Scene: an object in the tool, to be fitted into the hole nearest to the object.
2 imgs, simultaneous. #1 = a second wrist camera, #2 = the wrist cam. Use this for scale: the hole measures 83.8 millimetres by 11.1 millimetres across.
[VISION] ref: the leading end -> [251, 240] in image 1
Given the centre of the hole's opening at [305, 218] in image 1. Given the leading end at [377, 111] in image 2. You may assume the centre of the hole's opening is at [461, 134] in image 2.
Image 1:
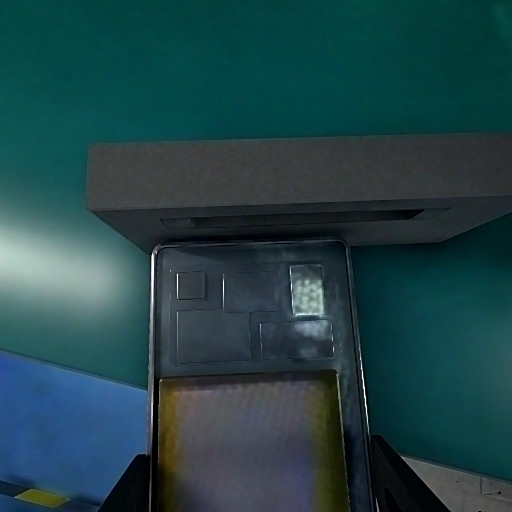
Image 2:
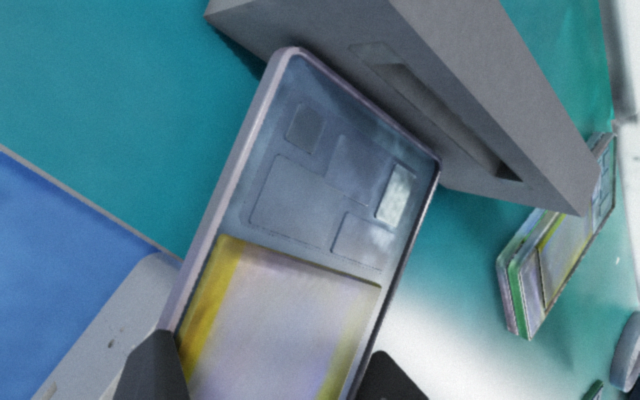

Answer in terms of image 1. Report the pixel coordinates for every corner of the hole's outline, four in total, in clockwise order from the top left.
[186, 218], [426, 209], [410, 219], [191, 228]
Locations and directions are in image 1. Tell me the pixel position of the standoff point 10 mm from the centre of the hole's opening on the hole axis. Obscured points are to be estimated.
[307, 245]
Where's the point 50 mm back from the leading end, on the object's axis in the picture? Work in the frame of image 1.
[256, 366]
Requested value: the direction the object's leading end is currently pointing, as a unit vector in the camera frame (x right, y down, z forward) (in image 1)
[-0.04, -0.98, 0.21]
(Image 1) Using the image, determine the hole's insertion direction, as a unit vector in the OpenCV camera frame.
[-0.05, -0.98, 0.20]
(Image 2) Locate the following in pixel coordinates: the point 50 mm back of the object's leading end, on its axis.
[318, 257]
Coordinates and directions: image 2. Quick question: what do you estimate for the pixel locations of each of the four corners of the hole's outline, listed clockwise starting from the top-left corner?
[368, 64], [402, 62], [524, 182], [496, 177]
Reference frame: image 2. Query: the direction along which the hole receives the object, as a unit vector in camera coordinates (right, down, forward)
[0.37, -0.93, 0.06]
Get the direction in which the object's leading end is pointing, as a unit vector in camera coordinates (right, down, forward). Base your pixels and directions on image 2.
[0.38, -0.92, 0.07]
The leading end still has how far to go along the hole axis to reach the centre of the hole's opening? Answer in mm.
2.4 mm
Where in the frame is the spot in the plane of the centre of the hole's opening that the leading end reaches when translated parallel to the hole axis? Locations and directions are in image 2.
[380, 104]
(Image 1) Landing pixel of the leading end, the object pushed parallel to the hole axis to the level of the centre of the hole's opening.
[251, 235]
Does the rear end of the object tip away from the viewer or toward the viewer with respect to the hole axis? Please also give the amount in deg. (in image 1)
0 degrees
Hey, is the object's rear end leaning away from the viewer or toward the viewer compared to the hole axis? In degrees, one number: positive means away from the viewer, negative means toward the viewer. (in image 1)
0
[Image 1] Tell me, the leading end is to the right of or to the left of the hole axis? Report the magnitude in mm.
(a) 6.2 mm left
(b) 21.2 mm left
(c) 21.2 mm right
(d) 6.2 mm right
b
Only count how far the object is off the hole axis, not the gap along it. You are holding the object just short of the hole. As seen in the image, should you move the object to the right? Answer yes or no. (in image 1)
Yes
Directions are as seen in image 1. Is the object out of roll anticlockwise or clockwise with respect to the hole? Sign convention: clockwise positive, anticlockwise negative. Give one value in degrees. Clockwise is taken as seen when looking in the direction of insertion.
-1
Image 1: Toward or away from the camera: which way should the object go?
Toward the camera
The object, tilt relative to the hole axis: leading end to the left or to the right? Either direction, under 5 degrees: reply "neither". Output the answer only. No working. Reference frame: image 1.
neither
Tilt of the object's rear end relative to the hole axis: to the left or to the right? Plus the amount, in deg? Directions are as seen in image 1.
Left, 1 degree
